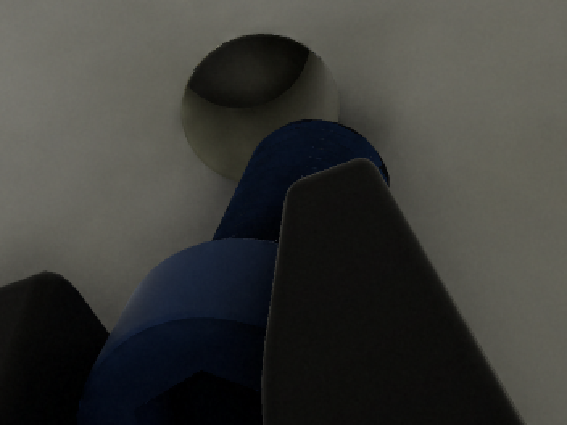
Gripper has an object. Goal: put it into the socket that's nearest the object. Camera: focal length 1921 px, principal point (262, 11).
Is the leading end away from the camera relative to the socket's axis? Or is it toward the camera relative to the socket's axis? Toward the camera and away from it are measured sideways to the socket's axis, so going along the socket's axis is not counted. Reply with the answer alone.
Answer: away

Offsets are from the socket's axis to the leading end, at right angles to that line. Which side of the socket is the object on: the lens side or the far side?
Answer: the far side

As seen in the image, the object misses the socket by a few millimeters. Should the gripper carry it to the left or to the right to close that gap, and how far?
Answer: To the left, 2 mm
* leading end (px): (318, 181)
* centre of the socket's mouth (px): (260, 110)
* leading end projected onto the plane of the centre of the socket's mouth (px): (311, 161)
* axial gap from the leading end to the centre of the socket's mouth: 3 mm
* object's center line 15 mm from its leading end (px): (271, 305)
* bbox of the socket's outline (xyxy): [183, 35, 338, 183]
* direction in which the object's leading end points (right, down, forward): [0.18, -0.33, 0.93]
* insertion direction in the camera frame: [-0.09, -0.27, 0.96]
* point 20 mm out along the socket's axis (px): (300, 245)
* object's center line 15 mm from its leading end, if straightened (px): (356, 290)

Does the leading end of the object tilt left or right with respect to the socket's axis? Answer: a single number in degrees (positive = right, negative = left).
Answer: +16

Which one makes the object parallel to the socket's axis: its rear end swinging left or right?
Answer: right
